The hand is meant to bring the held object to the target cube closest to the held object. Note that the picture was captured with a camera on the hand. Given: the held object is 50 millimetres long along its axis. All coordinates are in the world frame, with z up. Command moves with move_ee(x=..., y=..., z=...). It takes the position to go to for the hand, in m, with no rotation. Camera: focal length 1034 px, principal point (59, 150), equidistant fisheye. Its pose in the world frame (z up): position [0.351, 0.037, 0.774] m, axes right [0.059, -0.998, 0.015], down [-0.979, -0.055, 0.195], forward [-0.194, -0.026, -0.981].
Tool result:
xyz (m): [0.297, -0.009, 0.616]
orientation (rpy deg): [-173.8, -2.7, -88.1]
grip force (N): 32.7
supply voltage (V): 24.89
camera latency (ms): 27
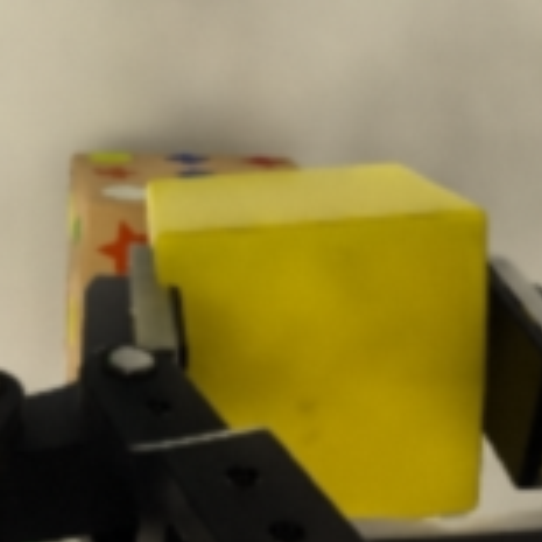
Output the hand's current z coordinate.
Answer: 0.616 m
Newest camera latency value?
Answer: 27 ms
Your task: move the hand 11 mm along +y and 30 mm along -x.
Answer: move_ee(x=0.267, y=0.002, z=0.616)
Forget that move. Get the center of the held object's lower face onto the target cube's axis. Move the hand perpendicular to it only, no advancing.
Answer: move_ee(x=0.286, y=0.003, z=0.616)
